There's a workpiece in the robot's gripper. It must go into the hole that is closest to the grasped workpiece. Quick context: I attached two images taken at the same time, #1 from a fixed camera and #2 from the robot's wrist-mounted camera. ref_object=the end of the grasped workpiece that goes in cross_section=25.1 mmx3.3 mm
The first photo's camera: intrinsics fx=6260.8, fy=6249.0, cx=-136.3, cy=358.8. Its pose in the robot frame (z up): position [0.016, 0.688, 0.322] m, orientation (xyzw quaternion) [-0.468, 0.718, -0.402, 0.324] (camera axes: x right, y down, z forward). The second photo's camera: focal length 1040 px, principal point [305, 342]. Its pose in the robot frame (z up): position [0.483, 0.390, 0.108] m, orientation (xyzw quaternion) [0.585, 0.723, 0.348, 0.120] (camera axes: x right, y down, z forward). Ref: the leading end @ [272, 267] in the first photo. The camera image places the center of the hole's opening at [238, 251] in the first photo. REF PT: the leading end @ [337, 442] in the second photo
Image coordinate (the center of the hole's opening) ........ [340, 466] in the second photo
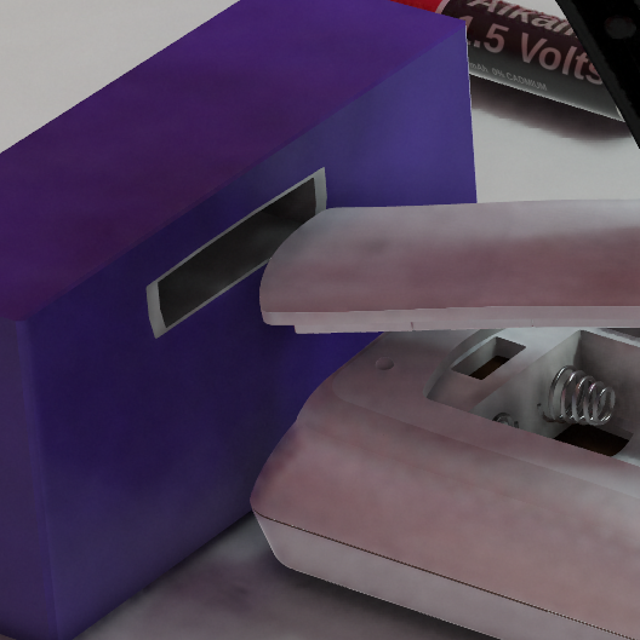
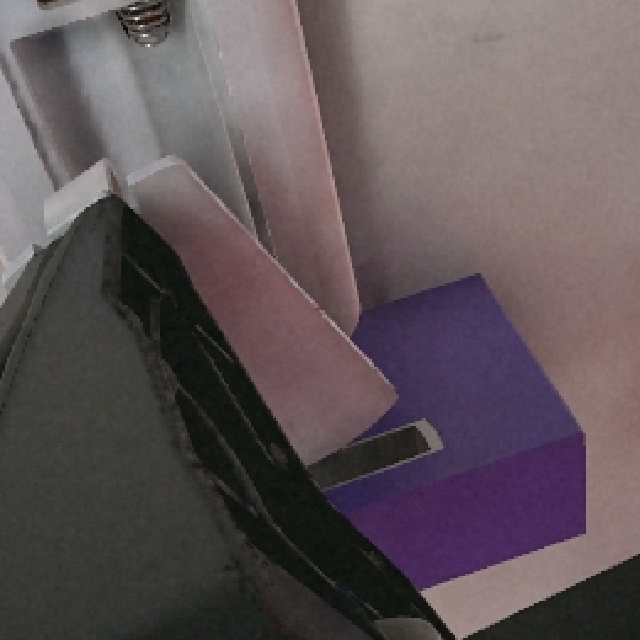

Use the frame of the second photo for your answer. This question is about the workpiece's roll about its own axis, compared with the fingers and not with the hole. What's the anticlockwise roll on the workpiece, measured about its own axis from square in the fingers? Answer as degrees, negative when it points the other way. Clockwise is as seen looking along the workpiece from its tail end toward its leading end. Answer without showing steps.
+3
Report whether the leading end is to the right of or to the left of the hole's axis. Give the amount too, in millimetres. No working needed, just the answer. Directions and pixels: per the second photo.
Right, 0.4 mm
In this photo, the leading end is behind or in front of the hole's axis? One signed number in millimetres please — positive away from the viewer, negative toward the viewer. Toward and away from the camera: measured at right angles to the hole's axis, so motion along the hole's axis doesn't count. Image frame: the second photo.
+0.5
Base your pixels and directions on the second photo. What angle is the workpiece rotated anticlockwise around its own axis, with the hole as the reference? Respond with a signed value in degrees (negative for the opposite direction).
0
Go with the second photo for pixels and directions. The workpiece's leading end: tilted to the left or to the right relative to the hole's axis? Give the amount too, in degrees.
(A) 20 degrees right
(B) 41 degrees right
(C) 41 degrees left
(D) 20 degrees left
A
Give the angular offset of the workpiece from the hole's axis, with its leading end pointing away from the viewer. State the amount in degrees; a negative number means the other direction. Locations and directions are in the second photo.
+8
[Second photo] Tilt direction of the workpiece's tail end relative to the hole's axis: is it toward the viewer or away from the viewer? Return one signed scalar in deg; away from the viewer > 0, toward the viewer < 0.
-8
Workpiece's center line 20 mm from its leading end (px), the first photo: [445, 265]
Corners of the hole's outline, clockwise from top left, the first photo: [157, 279], [313, 174], [317, 224], [162, 330]
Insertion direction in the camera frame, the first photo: [-0.75, -0.25, 0.61]
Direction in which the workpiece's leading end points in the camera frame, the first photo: [-0.92, 0.01, 0.40]
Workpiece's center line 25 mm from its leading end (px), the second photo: [253, 367]
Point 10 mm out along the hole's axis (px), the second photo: [329, 424]
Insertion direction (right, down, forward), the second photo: [0.19, 0.71, 0.68]
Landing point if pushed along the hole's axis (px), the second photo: [342, 463]
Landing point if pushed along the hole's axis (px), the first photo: [236, 256]
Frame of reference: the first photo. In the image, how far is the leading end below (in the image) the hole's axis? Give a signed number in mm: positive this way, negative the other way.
+0.6
